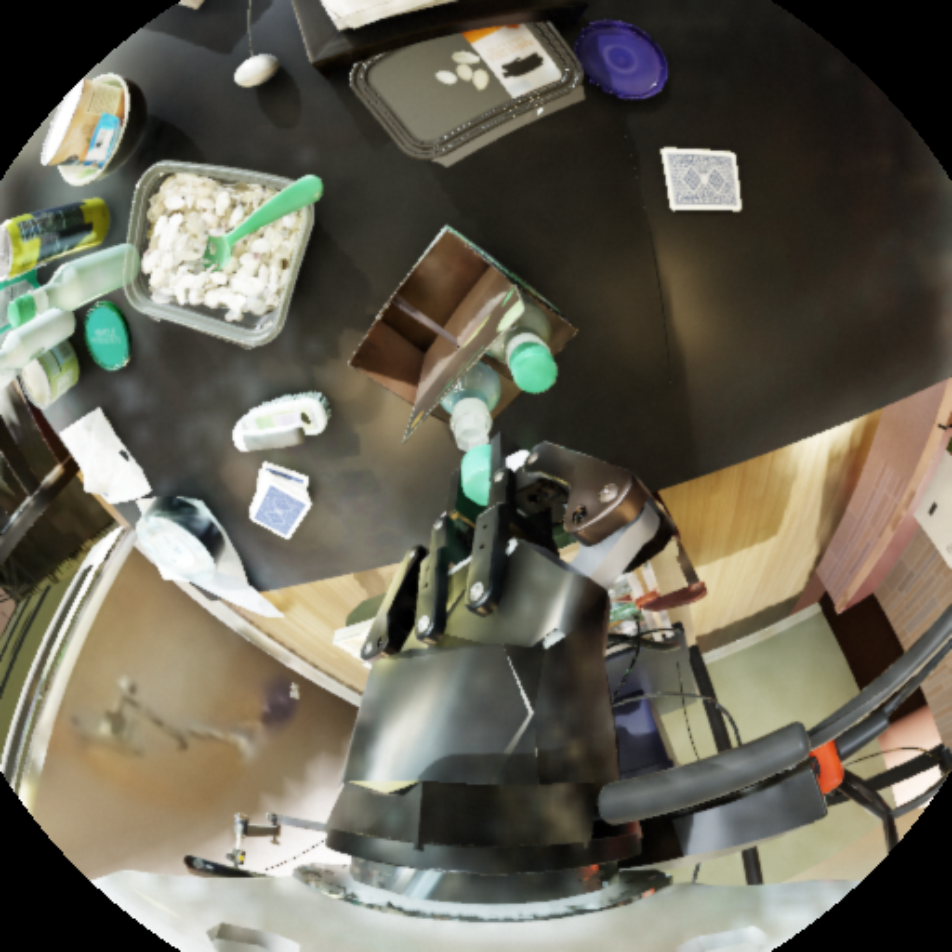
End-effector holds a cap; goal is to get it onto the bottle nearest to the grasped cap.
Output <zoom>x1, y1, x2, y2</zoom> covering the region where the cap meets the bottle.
<zoom>400, 350, 590, 540</zoom>
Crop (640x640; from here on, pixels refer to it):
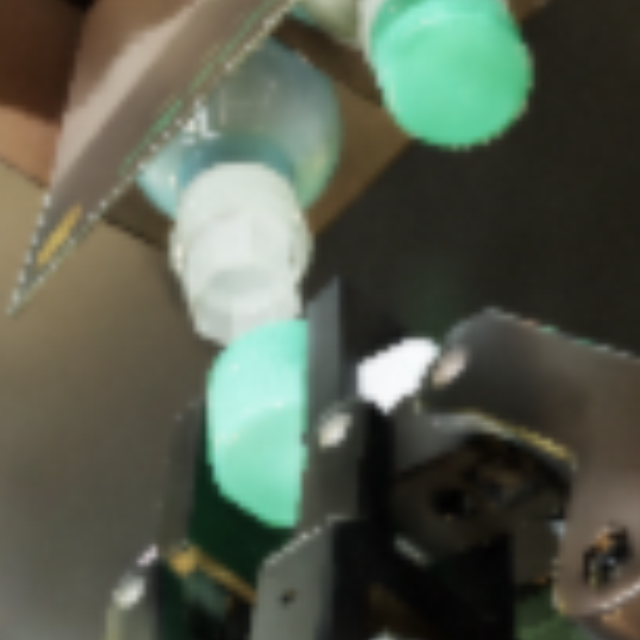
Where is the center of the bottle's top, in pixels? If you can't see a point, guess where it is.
(244, 304)
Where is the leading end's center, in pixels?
(289, 385)
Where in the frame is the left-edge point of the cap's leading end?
(210, 392)
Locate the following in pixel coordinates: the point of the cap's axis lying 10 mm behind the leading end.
(294, 425)
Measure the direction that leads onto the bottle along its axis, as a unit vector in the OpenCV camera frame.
[-0.04, -0.63, 0.78]
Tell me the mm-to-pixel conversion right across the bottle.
5.6
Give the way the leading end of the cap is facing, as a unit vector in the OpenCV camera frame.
[-0.05, -0.62, 0.78]
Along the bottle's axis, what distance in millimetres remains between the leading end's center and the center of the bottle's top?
32.8 mm
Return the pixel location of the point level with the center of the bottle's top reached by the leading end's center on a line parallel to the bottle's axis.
(277, 273)
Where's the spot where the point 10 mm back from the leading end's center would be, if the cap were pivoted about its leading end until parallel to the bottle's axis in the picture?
(293, 425)
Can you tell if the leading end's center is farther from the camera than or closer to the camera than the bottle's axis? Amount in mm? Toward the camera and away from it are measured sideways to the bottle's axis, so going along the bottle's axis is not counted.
5.9 mm closer
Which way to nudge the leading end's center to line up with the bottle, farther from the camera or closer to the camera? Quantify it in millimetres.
5.9 mm farther
